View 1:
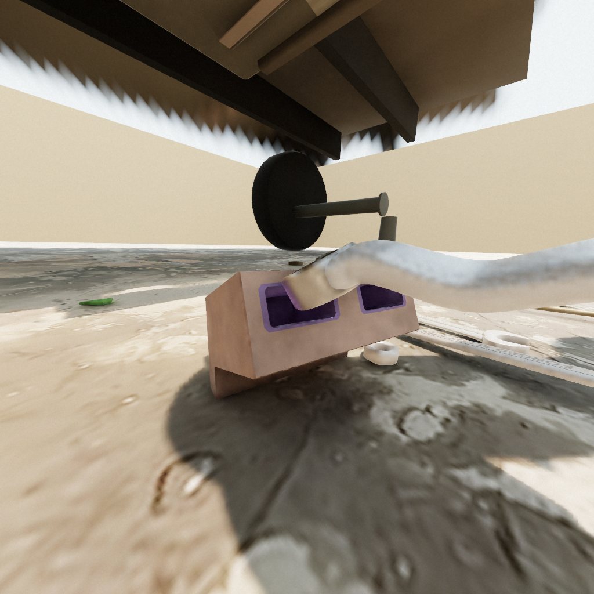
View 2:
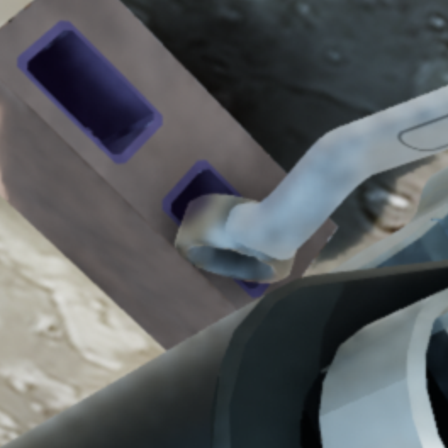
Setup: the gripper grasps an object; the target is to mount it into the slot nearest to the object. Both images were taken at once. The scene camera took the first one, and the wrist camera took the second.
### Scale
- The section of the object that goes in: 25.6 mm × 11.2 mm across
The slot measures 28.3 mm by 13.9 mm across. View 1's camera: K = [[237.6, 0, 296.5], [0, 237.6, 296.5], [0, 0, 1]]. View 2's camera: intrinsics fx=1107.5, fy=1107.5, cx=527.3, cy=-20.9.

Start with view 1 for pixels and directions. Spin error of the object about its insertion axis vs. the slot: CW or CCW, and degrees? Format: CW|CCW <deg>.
CCW 21.8

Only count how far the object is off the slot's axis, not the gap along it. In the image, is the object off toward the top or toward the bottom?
Top

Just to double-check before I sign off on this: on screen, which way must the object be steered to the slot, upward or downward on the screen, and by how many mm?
Downward, 6.2 mm

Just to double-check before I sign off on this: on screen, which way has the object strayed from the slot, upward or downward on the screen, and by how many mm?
Upward, 6.2 mm
